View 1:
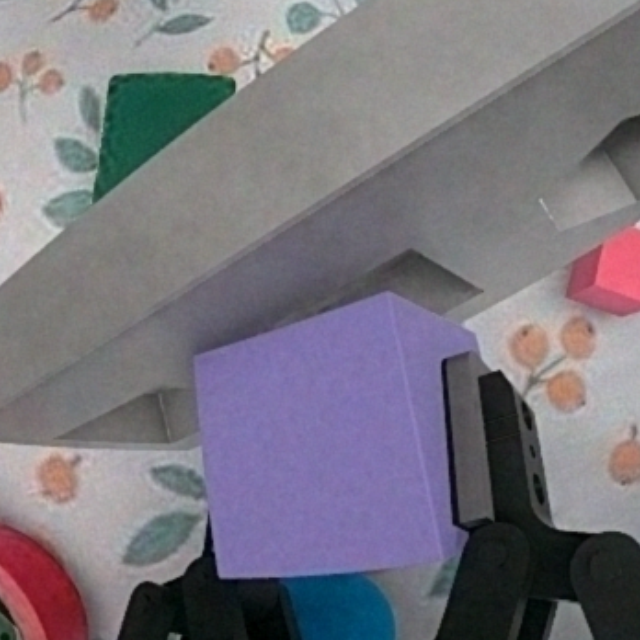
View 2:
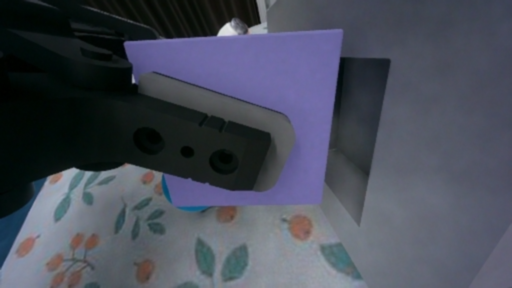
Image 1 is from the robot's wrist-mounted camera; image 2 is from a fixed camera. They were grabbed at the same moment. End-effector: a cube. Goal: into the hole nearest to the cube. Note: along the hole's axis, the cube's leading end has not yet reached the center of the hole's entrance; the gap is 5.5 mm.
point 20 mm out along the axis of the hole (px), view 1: (393, 395)
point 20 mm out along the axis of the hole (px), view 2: (277, 135)
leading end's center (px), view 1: (343, 346)
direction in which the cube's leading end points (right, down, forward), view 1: [-0.17, -0.84, 0.51]
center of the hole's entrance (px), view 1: (364, 321)
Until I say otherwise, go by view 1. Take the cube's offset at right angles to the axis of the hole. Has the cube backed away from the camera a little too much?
No
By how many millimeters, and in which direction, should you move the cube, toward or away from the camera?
4.4 mm away from the camera
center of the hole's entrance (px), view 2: (327, 128)
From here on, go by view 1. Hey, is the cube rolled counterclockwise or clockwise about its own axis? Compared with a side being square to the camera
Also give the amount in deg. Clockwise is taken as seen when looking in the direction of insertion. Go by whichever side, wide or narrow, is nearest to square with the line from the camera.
29° counterclockwise
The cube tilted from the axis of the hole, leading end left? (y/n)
no
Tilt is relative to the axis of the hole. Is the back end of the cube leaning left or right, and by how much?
Left, 10°
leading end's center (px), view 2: (310, 109)
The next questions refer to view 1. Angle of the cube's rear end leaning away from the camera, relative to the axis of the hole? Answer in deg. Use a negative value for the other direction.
1
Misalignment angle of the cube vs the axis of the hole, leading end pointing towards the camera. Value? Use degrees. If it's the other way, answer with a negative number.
1
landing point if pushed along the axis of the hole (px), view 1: (335, 325)
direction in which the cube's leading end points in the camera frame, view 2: [1.00, -0.03, -0.05]
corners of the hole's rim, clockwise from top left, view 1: (222, 352), (410, 247), (484, 291), (334, 369)
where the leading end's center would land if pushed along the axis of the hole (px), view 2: (323, 108)
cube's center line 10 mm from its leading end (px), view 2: (284, 110)
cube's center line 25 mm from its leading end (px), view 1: (361, 449)
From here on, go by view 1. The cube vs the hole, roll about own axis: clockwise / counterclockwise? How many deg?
0°
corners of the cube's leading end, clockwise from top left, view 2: (301, 40), (344, 28), (321, 205), (296, 141)
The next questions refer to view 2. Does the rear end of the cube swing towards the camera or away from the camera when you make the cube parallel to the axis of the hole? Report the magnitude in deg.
7° towards
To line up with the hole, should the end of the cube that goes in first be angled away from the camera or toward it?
away
